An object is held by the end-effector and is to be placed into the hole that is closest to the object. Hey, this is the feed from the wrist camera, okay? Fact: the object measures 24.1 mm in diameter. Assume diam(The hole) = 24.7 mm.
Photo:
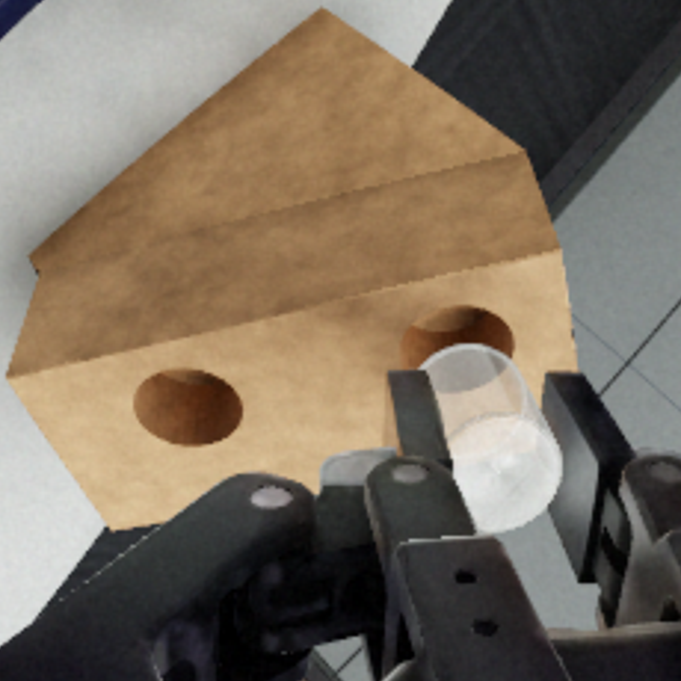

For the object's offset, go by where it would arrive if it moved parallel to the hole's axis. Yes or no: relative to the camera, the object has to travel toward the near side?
No
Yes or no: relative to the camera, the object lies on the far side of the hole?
No
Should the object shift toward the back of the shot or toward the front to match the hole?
Toward the back
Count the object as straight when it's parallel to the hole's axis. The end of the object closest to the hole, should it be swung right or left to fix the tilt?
It should be swung right.
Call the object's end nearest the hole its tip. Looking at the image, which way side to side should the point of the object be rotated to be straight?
Right
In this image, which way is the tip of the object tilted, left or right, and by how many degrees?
Left, 5 degrees
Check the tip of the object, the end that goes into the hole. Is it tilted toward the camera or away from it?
Away from it
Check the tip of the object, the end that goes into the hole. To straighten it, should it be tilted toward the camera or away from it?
Toward the camera
